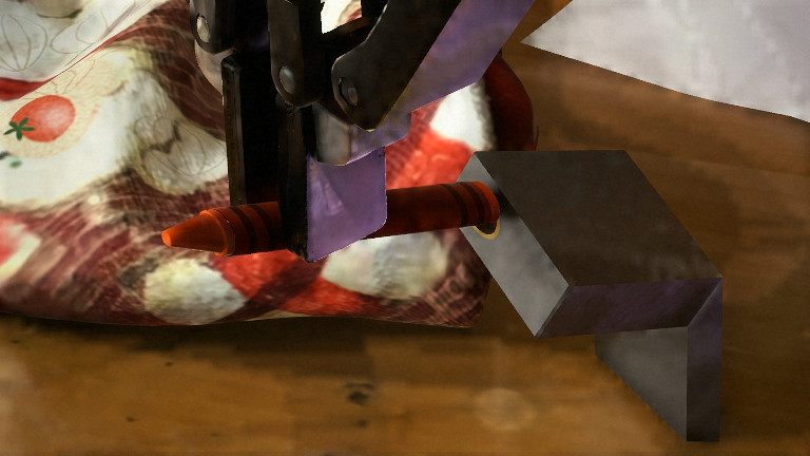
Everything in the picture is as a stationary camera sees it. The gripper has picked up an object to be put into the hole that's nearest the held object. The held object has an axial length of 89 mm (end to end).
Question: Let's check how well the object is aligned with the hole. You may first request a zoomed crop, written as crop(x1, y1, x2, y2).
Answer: crop(320, 70, 530, 280)
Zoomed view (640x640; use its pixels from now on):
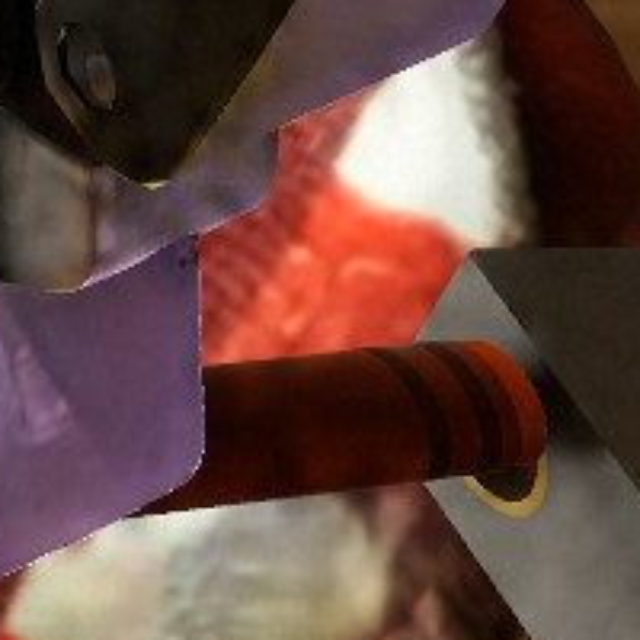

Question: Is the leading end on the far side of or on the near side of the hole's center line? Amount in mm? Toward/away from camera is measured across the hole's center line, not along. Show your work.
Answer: Leading end at (504, 401), hole at (488, 430)
Gap along the axis ≈ 2.9 mm
Pushed straight in, it lands at (534, 400)
Its miss has a component of 46.7 px to the near side
Scale that way ≈ 9.11 px/mm
Offset = 46.7 / 9.11 = 5.1 mm
Answer: Near side, 5.1 mm

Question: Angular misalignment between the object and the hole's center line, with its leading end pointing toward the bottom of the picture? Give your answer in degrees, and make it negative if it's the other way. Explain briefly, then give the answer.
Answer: Leading end at (504, 401)
20 mm back along its center line: (308, 424)
If it were straight, that would be at (294, 407)
The difference has a component of 17.0 px toward the bottom of the picture
At about 14.18 px/mm, that's 17.0 / 14.18 = 1.2 mm
Its back end leans asin(1.2 / 20) = 3° that way, so its leading end points toward the top of the picture
Answer: -3

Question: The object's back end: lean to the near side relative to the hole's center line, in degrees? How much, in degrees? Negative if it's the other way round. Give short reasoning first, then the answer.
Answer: If it were straight, the object would be seen about 48° from end-on
It's seen about 44° from end-on
Its back end leans 48 - 44 = 4° to the near side, so its leading end points to the far side
Answer: +4

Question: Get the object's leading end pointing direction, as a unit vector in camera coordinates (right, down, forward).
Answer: [0.72, -0.09, 0.69]
